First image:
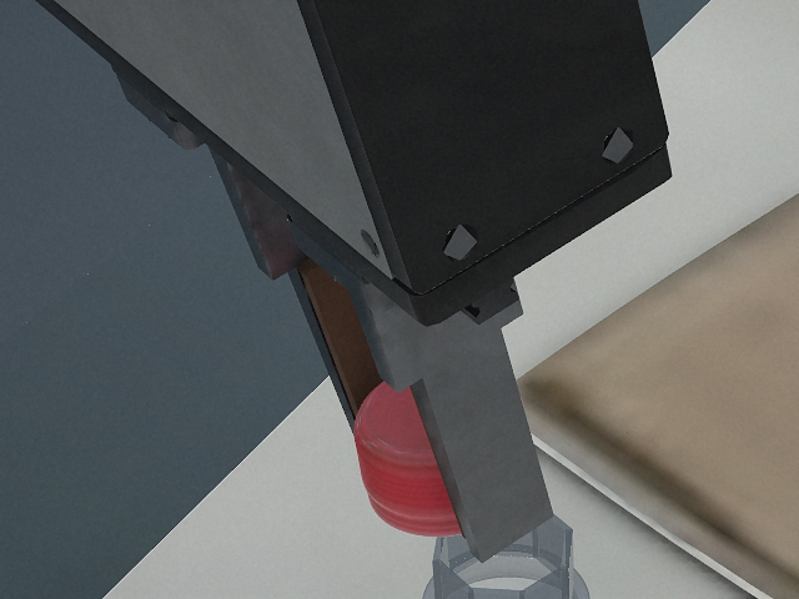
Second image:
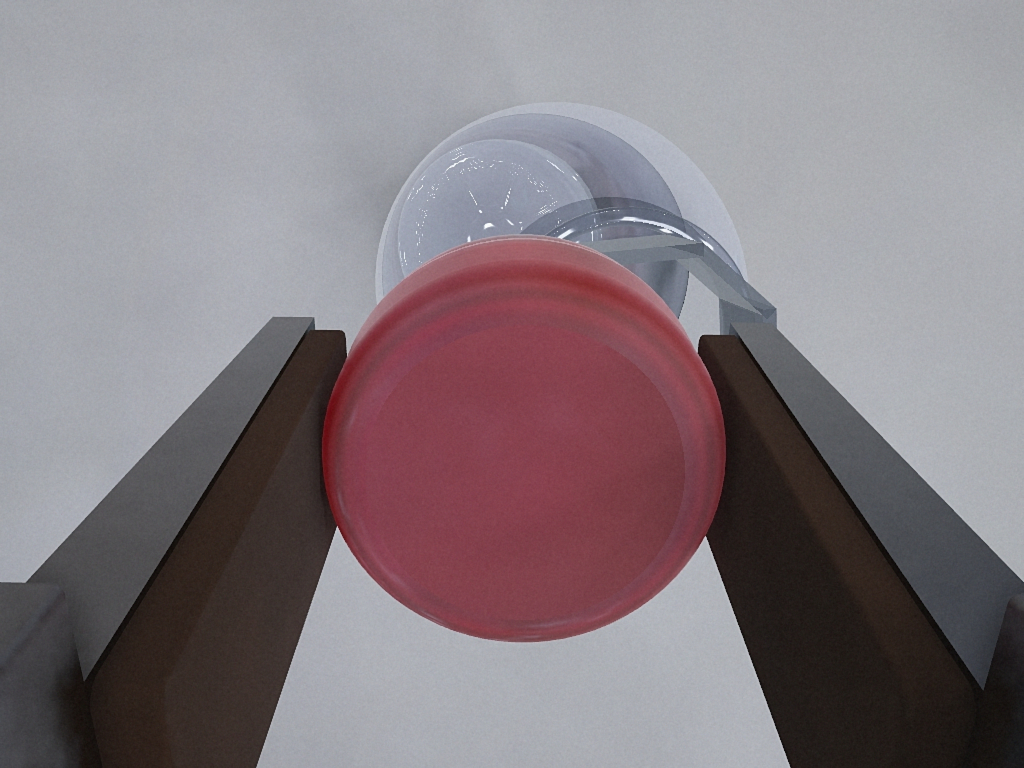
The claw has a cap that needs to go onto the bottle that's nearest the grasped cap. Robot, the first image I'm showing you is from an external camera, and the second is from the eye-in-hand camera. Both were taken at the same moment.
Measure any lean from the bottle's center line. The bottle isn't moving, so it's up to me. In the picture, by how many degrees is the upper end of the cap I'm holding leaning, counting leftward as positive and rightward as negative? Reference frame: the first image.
7°
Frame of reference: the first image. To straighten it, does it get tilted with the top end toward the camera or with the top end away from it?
Top toward
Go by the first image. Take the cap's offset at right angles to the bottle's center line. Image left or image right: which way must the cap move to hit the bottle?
Image right
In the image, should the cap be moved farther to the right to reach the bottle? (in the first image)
Yes
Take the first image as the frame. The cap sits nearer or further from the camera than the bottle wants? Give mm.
Further, 11.9 mm.
